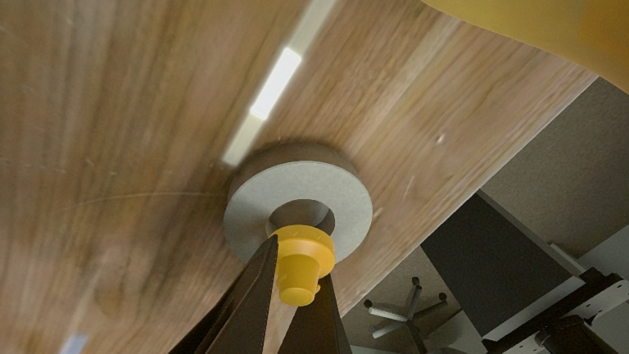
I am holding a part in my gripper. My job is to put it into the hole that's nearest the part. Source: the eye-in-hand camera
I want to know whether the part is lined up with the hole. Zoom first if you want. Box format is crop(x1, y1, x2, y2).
crop(230, 170, 410, 350)
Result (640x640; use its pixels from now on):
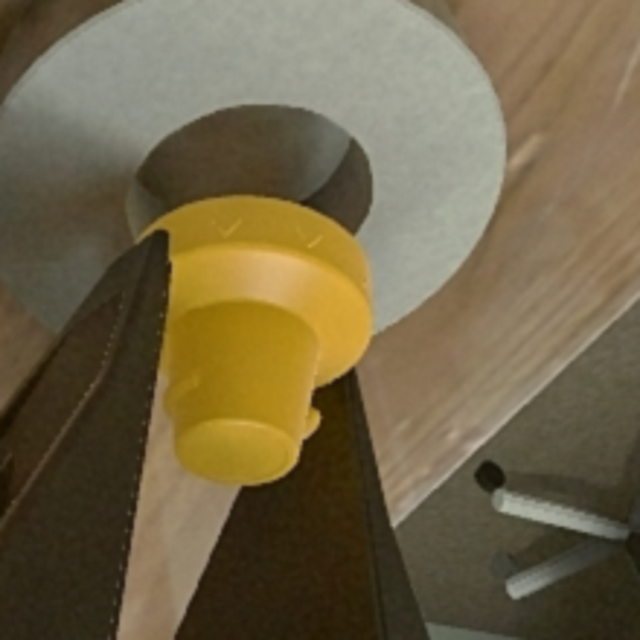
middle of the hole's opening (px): [252, 203]
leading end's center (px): [249, 278]
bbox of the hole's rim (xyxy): [126, 104, 373, 289]
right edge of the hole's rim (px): [373, 181]
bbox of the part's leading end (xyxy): [129, 195, 370, 349]
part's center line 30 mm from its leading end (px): [236, 451]
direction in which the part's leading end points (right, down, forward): [0.02, -0.60, 0.80]
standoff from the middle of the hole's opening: 11 mm
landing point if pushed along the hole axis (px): [242, 230]
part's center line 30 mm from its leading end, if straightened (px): [275, 439]
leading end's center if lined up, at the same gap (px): [260, 251]
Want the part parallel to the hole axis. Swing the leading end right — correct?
no
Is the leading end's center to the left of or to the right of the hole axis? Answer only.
left
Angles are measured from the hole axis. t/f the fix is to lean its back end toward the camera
true
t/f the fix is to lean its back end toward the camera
true
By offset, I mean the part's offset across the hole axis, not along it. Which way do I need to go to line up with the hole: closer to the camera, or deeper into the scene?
Closer to the camera.
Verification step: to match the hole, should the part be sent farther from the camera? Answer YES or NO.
NO
